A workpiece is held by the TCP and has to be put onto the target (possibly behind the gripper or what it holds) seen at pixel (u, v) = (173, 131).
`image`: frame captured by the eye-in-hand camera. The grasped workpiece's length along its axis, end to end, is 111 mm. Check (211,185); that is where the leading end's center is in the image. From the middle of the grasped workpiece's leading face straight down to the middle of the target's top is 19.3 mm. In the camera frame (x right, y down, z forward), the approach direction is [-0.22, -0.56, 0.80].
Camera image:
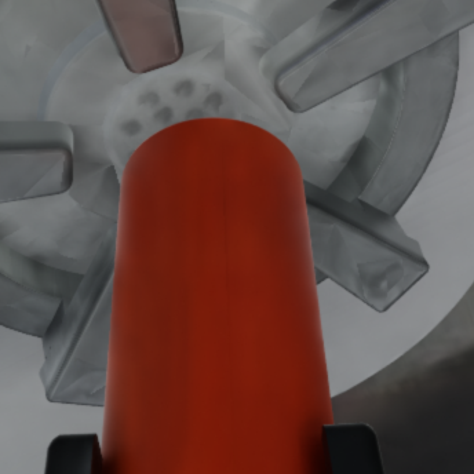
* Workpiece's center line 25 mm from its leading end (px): (214,279)
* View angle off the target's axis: 36.0°
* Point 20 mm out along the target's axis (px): (195,187)
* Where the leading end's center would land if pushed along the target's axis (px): (189,131)
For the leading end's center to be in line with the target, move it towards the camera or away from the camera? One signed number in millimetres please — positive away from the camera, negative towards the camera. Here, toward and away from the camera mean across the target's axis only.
-2
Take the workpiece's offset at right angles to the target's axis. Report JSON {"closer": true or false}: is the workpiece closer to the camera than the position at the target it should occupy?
{"closer": false}
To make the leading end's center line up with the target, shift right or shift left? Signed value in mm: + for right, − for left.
-3
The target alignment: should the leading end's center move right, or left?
Left
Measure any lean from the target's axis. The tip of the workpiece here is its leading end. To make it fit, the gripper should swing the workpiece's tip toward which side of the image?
Left
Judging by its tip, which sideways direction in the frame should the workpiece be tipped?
Left
